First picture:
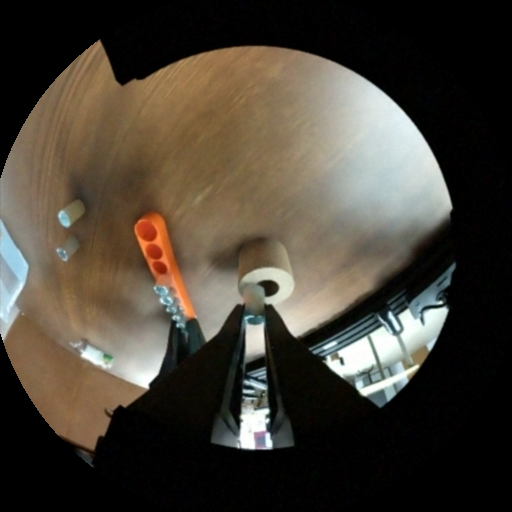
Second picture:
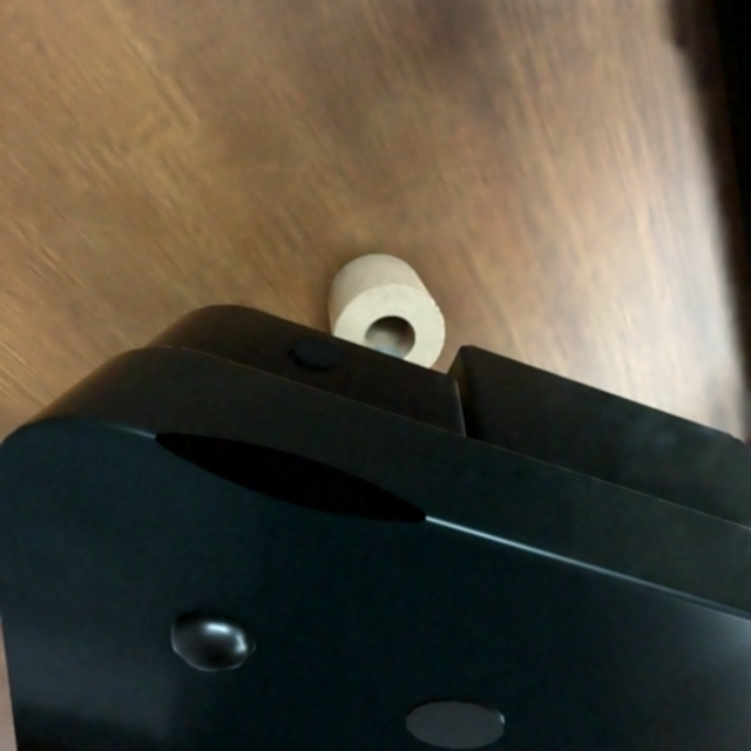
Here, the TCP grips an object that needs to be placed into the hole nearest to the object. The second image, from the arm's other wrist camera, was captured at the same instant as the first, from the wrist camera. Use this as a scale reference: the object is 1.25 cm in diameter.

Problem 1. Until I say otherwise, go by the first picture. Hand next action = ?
Tilt the object's tail end 6.2° toward the viewer, pivoting on its leading end. Shift the object 8 mm to the right. Then slide it straight in.
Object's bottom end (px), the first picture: [253, 290]
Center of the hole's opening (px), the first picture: [266, 288]
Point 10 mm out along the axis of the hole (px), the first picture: [267, 301]
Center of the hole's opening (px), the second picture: [389, 339]
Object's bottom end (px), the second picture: [382, 362]
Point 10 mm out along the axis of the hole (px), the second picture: [395, 355]
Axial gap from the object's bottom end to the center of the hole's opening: 1 mm
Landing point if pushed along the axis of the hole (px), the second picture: [381, 360]
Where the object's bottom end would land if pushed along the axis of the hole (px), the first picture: [253, 289]
